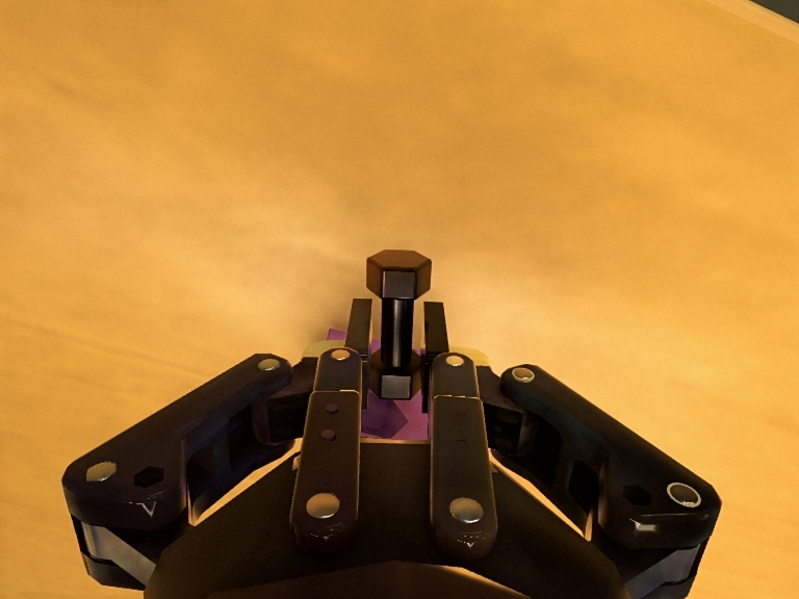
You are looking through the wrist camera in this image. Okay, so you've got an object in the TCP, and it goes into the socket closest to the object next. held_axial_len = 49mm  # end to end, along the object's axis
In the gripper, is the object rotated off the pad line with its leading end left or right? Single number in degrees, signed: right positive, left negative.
1
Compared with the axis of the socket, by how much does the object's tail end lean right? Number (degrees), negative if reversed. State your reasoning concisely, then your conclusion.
Leading end at [394, 387]
30 mm back along its center line: [397, 311]
If it were straight, that would be at [419, 316]
The difference has a component of 22.5 px left
At about 2.97 px/mm, that's 22.5 / 2.97 = 7.6 mm
Its tail end leans asin(7.6 / 30) = 15° that way, so its leading end points right
Final answer: -15
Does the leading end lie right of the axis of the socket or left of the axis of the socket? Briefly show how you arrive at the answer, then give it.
Leading end at [394, 387], socket at [372, 413]
Gap along the axis ≈ 13.8 mm
Pushed straight in, it lands at [384, 417]
Its miss has a component of 12.7 px right
Scale that way ≈ 2.71 px/mm
Offset = 12.7 / 2.71 = 4.7 mm
Final answer: Right
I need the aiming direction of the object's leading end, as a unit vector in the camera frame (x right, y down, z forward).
[-0.03, 0.92, 0.40]
